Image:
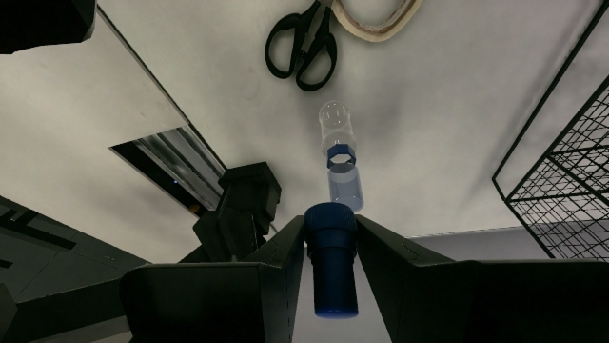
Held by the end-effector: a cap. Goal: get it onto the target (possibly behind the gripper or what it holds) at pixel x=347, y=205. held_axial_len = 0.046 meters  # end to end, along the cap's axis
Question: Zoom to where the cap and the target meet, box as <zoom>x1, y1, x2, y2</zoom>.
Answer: <zoom>240, 140, 440, 340</zoom>
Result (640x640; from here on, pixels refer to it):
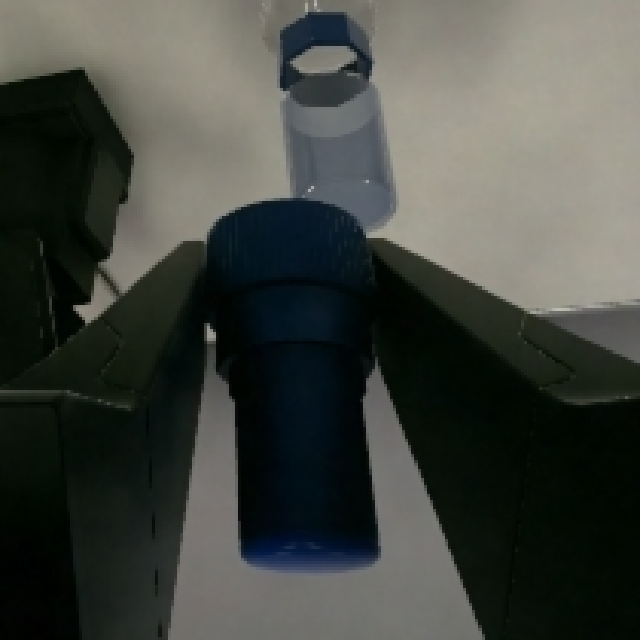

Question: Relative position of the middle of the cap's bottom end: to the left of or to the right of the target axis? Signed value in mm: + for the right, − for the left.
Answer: -11.5

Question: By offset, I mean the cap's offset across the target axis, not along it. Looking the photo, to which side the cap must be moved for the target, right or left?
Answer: Right

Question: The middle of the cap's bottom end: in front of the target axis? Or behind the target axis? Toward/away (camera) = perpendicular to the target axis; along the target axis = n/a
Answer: In front

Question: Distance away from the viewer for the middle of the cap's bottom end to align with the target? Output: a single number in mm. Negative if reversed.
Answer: 8.2
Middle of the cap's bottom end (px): [284, 243]
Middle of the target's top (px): [344, 210]
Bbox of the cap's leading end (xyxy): [205, 197, 365, 282]
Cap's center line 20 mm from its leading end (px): [294, 358]
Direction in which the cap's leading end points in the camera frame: [0.02, -0.72, 0.70]
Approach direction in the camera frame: [0.04, -0.71, 0.71]
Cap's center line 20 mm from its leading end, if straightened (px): [291, 358]
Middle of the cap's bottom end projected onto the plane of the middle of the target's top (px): [281, 190]
